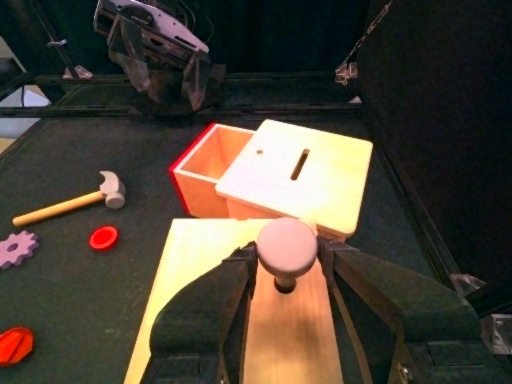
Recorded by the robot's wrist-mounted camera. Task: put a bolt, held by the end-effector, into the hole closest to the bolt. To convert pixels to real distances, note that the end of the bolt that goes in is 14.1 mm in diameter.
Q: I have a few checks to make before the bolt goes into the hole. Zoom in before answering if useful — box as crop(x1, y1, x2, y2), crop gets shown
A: crop(240, 220, 340, 320)
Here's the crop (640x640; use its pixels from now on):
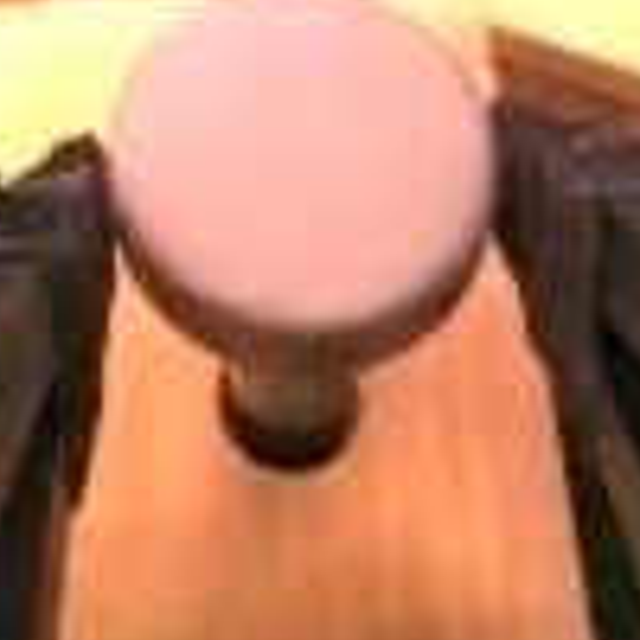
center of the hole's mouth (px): x=288, y=398
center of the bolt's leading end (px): x=290, y=369
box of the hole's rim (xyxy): [216, 329, 361, 472]
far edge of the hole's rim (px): x=299, y=330
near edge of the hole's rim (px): x=277, y=471
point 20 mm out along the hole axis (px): x=300, y=322
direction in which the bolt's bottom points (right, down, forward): [0.08, 0.62, 0.78]
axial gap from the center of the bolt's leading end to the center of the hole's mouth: 2.6 mm
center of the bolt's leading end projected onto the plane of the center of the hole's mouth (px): x=289, y=378

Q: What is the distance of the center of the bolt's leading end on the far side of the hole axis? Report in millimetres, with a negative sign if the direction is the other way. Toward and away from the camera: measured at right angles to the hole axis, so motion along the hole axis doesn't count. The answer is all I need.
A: 2.3

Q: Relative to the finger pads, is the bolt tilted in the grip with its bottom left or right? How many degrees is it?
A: 0°

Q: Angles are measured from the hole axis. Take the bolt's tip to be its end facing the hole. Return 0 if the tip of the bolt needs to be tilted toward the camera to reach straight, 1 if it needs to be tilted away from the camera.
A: 0

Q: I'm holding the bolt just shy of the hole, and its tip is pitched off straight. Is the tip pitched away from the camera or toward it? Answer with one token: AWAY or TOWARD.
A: AWAY

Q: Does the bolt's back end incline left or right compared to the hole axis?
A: left
